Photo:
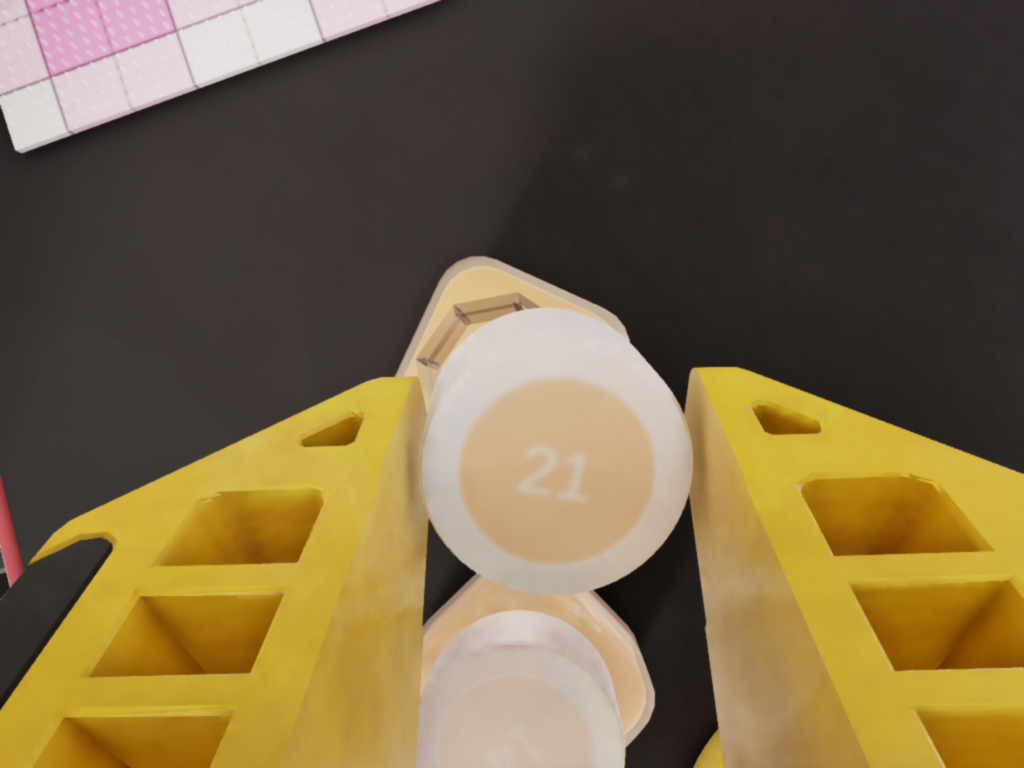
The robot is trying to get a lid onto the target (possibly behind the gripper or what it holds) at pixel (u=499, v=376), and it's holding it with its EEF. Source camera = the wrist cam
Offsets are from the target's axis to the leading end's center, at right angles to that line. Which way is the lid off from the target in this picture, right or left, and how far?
Right, 6 mm
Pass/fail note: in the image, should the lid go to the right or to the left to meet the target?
To the left
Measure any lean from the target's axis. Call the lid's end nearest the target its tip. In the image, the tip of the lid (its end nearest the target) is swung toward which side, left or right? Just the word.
left
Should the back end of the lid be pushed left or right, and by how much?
Left, 4°
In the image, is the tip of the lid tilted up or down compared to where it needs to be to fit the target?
up
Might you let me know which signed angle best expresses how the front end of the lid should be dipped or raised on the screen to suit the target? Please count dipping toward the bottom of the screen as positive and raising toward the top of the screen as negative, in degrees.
+15°
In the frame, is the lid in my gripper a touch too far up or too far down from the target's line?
down
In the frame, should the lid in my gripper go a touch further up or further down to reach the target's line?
up
